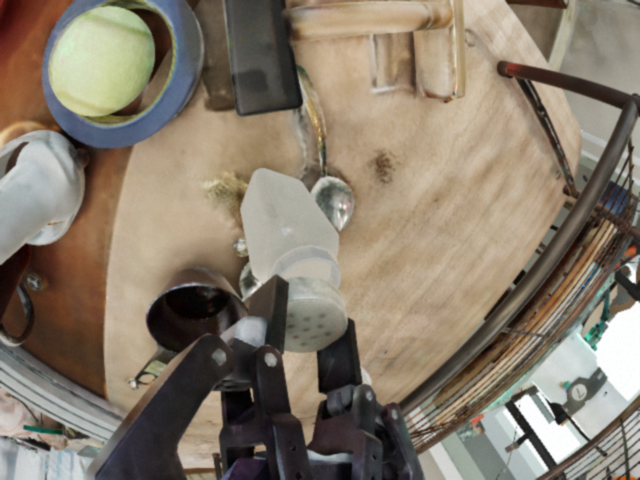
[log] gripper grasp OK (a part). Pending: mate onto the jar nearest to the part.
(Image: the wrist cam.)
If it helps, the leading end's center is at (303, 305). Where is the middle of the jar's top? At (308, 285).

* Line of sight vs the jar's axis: 45°
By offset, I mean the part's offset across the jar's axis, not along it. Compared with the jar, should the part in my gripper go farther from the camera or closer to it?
It should go closer to the camera.
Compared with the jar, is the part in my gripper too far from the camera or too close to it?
It's too far from the camera.
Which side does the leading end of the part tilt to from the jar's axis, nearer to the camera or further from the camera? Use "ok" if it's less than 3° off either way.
Further
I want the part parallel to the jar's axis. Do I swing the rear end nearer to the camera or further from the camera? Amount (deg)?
Further, 4°
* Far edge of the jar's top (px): (317, 307)
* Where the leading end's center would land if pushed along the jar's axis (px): (300, 298)
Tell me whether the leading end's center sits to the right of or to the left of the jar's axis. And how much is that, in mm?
Left, 6.5 mm
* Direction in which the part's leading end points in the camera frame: [-0.10, -0.55, 0.83]
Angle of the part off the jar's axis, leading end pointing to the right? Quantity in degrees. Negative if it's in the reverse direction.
12
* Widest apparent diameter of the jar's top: 69 px
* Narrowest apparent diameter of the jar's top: 49 px
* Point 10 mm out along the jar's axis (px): (314, 299)
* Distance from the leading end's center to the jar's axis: 9.0 mm
